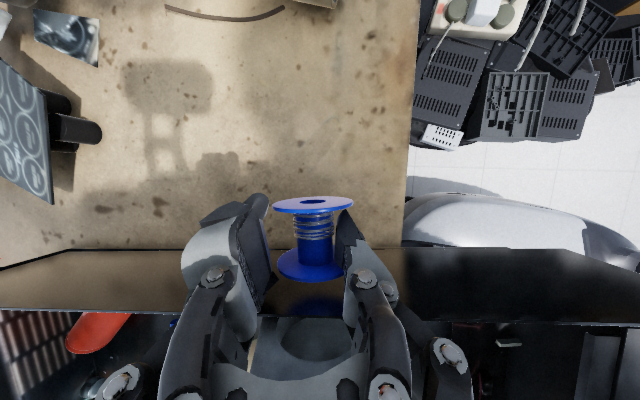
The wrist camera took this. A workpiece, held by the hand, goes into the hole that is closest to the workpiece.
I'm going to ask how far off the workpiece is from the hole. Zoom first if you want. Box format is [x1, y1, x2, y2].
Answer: [190, 120, 470, 400]
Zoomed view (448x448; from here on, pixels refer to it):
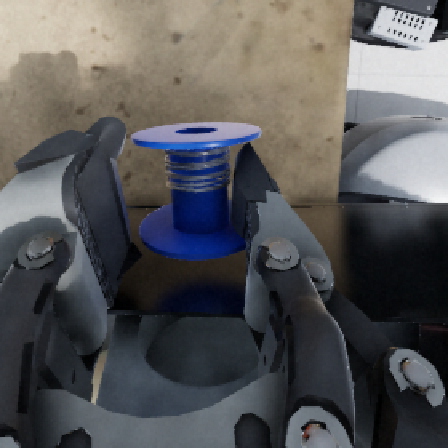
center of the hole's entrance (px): [206, 321]
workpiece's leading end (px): [201, 225]
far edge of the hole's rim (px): [204, 279]
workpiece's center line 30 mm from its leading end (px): [197, 151]
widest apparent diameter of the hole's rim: 136 px
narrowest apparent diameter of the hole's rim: 106 px
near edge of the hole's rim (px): [209, 386]
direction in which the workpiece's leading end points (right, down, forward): [0.05, 0.99, 0.15]
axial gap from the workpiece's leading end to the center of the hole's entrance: 34 mm
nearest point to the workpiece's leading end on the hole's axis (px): [201, 236]
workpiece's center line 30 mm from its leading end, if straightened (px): [197, 150]
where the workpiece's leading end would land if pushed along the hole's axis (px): [205, 304]
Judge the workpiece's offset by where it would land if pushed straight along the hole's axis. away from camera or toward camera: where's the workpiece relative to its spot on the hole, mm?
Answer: away from camera, 9 mm
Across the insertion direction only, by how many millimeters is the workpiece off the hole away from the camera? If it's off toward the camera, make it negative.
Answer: +9 mm
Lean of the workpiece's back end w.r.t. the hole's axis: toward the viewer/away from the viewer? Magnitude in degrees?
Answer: toward, 1°
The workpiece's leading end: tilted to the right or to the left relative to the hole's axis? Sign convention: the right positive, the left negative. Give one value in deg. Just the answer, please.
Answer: 0
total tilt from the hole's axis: 1°
